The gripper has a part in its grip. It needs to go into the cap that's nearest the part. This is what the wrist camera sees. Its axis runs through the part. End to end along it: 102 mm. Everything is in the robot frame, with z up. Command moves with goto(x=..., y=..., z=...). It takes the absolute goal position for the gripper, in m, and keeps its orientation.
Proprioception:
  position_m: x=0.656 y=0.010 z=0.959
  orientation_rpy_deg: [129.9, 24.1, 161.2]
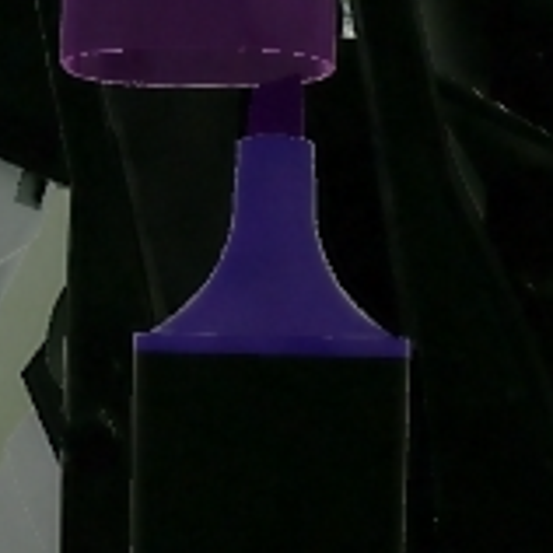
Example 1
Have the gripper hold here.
goto(x=0.656, y=0.010, z=0.959)
